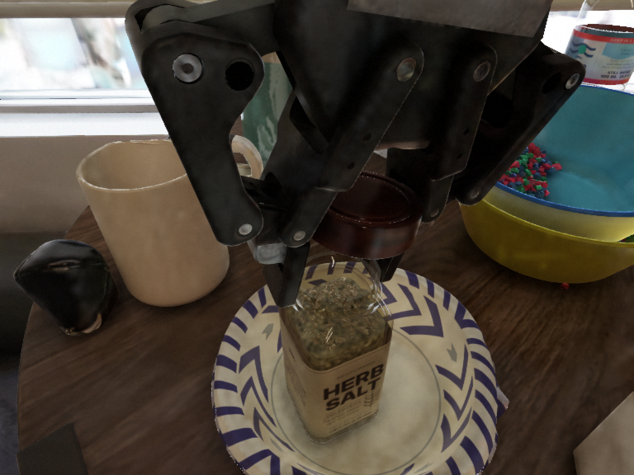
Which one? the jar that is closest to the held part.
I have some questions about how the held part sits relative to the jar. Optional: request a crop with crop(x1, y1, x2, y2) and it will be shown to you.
crop(210, 150, 460, 400)
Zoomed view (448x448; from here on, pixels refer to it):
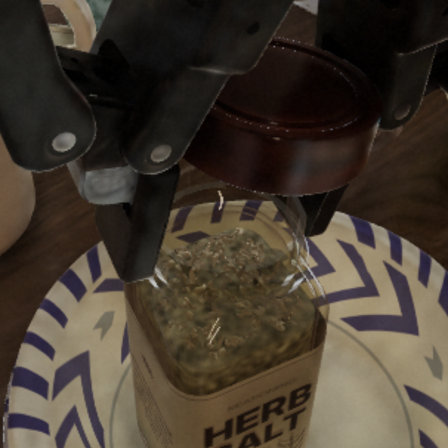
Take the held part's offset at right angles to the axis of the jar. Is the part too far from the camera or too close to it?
Too close to the camera, by 0.9 mm.
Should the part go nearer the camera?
No
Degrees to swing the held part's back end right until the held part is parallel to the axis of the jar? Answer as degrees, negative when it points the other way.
-7
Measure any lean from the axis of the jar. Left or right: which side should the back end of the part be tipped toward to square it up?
Left
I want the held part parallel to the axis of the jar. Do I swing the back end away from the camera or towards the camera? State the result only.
Towards
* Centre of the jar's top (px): [225, 212]
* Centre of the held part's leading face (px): [264, 132]
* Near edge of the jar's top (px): [220, 273]
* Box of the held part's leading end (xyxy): [162, 82, 367, 197]
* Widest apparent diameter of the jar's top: 160 px
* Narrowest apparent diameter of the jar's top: 111 px
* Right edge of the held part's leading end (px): [367, 148]
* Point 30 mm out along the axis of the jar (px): [229, 105]
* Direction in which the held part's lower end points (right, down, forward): [-0.12, 0.82, 0.56]
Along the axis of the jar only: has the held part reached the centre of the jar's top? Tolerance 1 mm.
No
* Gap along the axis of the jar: 2.43 cm
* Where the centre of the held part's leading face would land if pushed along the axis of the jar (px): [257, 217]
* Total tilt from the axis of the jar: 9 degrees
